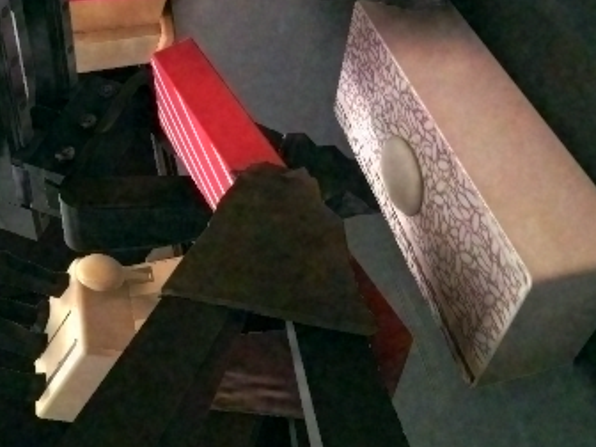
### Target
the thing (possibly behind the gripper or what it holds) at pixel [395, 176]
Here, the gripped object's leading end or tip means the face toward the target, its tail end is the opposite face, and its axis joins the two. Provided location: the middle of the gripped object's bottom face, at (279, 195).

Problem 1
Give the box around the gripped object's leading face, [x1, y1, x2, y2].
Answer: [189, 34, 417, 399]
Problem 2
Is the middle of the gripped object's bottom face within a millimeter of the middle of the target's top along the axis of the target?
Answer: No
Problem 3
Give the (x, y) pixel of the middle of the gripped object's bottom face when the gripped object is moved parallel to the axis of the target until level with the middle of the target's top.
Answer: (388, 175)
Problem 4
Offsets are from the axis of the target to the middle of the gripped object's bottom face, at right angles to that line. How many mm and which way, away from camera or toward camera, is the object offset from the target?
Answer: 3.4 mm away from the camera.
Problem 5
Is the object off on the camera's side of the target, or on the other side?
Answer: the other side
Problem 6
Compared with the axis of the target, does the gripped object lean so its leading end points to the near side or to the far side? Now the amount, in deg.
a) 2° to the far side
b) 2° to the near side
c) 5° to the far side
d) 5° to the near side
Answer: c
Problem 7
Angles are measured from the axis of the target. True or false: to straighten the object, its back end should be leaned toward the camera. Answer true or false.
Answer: false
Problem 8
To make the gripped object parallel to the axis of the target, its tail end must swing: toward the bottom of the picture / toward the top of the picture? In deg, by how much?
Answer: Up, 15°
